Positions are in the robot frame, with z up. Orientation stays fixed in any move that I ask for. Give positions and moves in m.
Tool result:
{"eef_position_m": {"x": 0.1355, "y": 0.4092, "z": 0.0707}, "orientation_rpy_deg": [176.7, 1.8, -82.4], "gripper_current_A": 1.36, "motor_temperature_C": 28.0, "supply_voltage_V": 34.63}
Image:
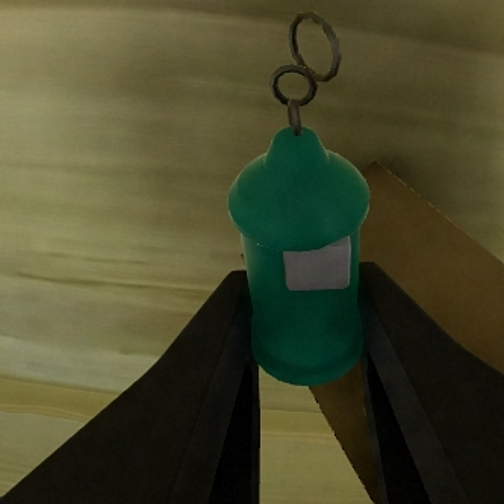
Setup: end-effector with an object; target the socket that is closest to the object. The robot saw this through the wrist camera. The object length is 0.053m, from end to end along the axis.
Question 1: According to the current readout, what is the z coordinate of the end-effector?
0.0707

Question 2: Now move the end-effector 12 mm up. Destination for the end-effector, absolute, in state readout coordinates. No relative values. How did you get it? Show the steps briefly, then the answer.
Now at {"x": 0.1355, "y": 0.4092, "z": 0.0707}
Move by {"x": 0.0000, "y": 0.0000, "z": 0.0120}
x: 0.1355 + 0.0000 = 0.1355
y: 0.4092 + 0.0000 = 0.4092
z: 0.0707 + 0.0120 = 0.0827
So: {"x": 0.1355, "y": 0.4092, "z": 0.0827}
